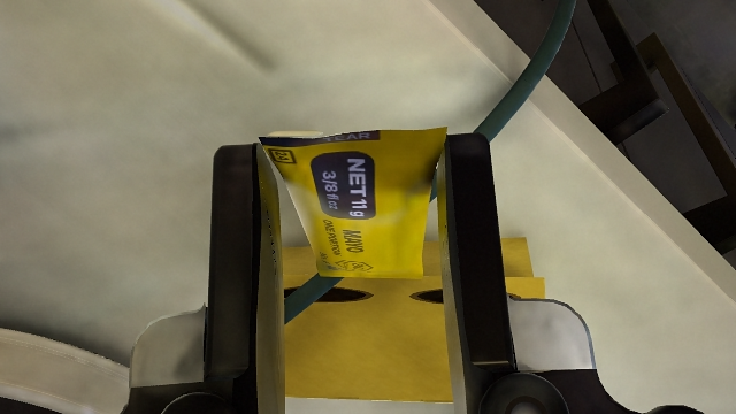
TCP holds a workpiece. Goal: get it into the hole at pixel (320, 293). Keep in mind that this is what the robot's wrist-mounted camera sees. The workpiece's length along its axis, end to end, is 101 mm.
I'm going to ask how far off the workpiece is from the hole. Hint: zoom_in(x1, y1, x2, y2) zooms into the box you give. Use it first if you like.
zoom_in(210, 70, 540, 400)
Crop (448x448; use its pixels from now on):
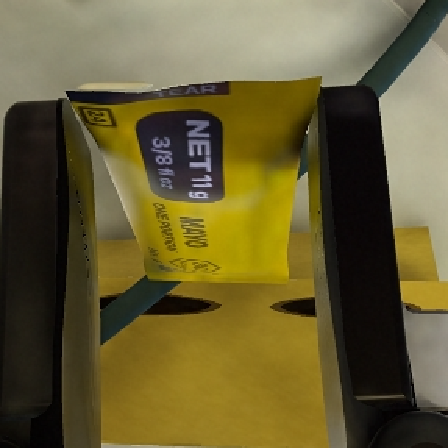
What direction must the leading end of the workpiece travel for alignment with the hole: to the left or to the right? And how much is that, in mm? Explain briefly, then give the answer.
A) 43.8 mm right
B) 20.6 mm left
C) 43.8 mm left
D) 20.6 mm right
Leading end at [217, 280], hole at [148, 303]
Gap along the axis ≈ 29.5 mm
Pushed straight in, it lands at [233, 302]
Its miss has a component of 84.3 px to the right
Scale that way ≈ 4.1 px/mm
Offset = 84.3 / 4.1 = 20.6 mm
Answer: B
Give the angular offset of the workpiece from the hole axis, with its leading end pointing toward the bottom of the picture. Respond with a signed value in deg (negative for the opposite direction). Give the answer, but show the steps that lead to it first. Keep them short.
Leading end at [217, 280]
50 mm back along its center line: [209, 210]
If it were straight, that would be at [179, 225]
The difference has a component of 14.6 px toward the top of the picture
At about 6.02 px/mm, that's 14.6 / 6.02 = 2.4 mm
Its tail end leans asin(2.4 / 50) = 3° that way, so its leading end points toward the bottom of the picture
Answer: 3
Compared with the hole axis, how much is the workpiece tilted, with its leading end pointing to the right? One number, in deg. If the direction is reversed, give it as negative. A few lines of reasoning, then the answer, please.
Leading end at [217, 280]
50 mm back along its center line: [209, 210]
If it were straight, that would be at [179, 225]
The difference has a component of 29.6 px to the right
At about 6.14 px/mm, that's 29.6 / 6.14 = 4.8 mm
Its tail end leans asin(4.8 / 50) = 6° that way, so its leading end points to the left
Answer: -6
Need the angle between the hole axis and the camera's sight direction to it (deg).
14 degrees
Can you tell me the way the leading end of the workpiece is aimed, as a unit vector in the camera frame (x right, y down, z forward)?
[0.03, 0.32, 0.95]
